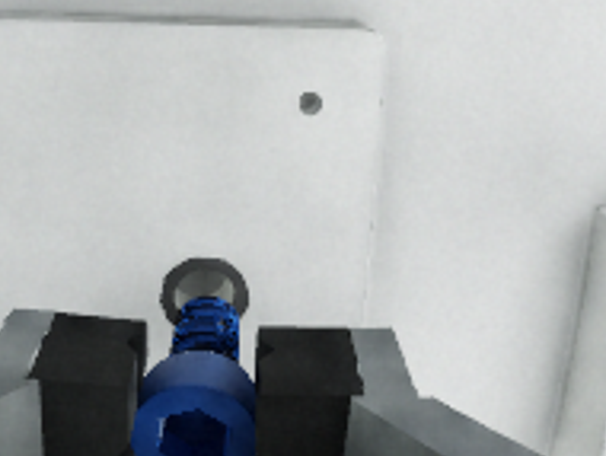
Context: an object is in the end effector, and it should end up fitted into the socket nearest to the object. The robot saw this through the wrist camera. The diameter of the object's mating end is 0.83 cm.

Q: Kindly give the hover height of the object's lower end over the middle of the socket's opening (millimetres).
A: 13.5 mm
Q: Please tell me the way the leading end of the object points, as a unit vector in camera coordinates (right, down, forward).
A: [0.04, -0.08, 1.00]
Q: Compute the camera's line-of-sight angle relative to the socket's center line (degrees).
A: 24.2°
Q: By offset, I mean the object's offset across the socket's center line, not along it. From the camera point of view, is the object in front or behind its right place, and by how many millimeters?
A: In front, 2.4 mm
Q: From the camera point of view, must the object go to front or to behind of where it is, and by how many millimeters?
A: To behind, 2.4 mm
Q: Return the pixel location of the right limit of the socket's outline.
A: [234, 290]
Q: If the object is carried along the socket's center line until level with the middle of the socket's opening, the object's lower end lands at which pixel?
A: [199, 282]
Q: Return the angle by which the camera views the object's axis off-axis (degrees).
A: 24.6°
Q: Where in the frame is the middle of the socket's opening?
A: [204, 297]
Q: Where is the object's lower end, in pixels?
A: [207, 322]
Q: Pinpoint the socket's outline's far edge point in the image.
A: [210, 323]
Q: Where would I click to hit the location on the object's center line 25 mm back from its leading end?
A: [194, 420]
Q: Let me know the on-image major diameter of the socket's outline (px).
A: 61 px
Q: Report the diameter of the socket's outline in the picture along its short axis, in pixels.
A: 55 px
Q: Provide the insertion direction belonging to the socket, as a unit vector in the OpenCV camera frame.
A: [-0.10, -0.10, 0.99]
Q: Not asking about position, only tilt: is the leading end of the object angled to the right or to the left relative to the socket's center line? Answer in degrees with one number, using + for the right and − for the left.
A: 7.6
